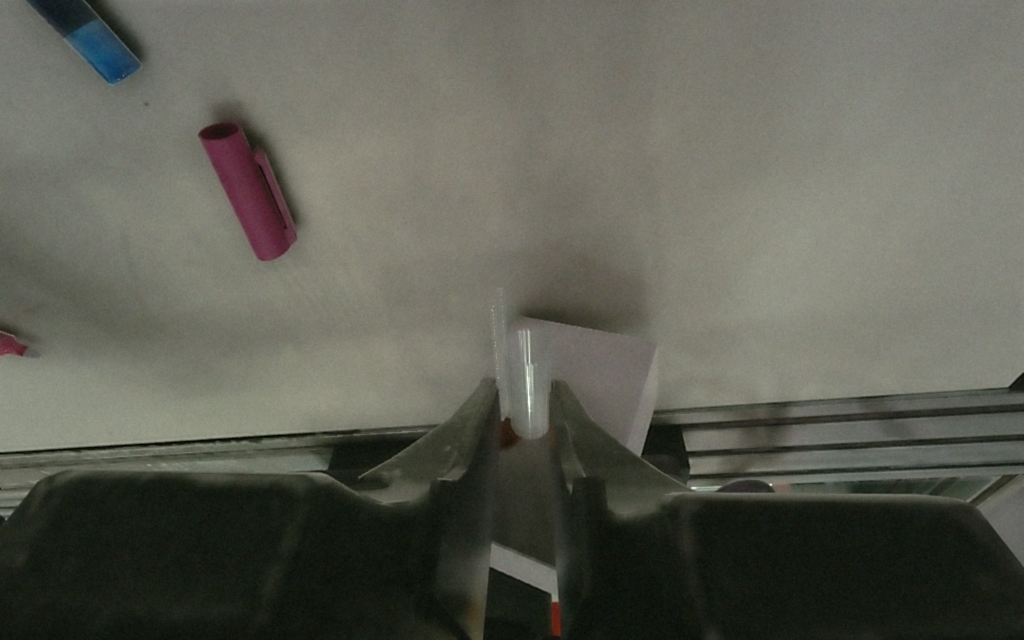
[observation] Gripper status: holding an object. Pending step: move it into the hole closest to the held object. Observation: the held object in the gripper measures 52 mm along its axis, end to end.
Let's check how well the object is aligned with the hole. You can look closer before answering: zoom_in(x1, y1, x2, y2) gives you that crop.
zoom_in(410, 260, 660, 510)
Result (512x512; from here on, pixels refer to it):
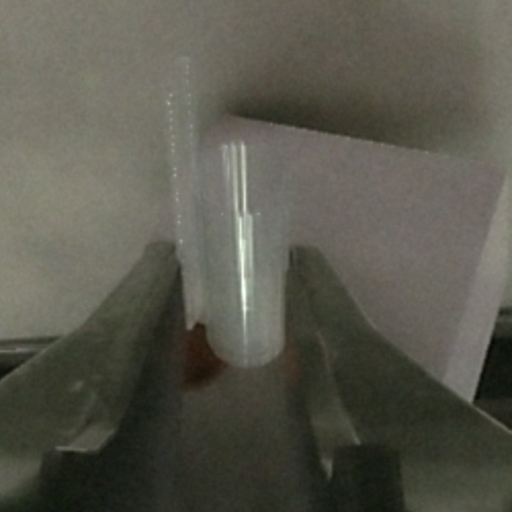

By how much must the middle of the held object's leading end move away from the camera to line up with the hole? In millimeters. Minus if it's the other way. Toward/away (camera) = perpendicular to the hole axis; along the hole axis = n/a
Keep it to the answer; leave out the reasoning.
7.3

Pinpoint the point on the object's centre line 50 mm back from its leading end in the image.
(226, 92)

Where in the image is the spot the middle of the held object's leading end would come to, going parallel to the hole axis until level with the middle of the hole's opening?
(247, 358)

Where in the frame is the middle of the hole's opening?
(177, 345)

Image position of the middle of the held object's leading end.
(236, 328)

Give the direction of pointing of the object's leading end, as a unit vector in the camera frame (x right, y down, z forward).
[0.04, 0.68, 0.73]

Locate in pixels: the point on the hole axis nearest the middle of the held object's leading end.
(164, 315)

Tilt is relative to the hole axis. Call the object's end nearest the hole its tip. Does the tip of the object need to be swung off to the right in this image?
Yes.

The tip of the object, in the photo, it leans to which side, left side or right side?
left

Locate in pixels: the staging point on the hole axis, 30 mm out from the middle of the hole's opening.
(127, 237)

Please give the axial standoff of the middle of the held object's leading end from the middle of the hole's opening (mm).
9.2 mm

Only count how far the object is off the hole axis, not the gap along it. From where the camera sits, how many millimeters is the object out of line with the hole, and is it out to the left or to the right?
9.4 mm, to the right

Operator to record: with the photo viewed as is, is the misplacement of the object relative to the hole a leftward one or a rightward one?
Rightward
